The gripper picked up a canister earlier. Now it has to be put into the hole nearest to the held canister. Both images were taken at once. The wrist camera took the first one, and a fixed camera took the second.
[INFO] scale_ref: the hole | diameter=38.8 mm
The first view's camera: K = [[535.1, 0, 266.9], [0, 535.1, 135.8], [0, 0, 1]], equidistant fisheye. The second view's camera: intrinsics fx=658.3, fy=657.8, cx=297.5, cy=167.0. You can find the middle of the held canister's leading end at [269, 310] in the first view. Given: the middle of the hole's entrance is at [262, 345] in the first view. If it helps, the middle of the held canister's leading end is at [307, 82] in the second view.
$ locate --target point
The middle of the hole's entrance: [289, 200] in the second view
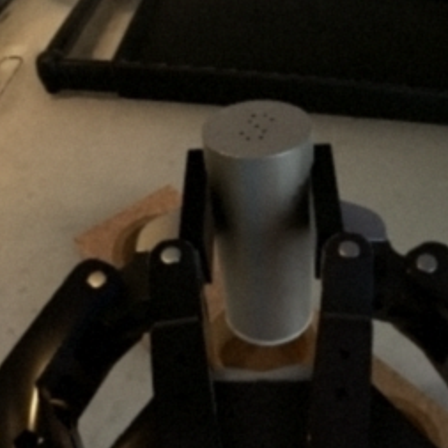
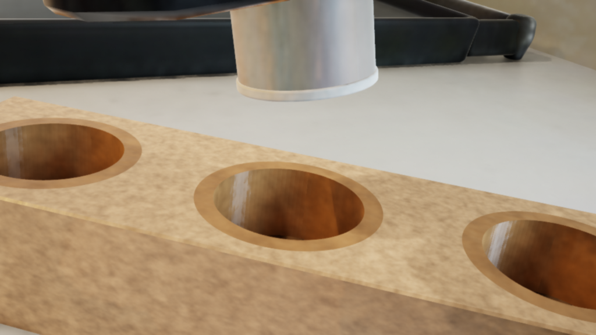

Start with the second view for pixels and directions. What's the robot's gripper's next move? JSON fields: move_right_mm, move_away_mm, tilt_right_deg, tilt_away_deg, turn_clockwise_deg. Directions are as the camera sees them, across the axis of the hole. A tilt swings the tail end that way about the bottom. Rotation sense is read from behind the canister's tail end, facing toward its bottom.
{"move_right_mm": -0.9, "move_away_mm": 2.1, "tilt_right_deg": 11, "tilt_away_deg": -2, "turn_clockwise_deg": 0}
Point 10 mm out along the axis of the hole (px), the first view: [264, 333]
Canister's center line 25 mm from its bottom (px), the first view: [265, 264]
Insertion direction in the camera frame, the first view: [-0.10, 0.77, 0.63]
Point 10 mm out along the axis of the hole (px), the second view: [293, 165]
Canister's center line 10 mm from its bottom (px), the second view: [304, 39]
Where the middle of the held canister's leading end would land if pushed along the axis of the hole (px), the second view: [292, 204]
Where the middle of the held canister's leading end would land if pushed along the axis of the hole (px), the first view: [261, 349]
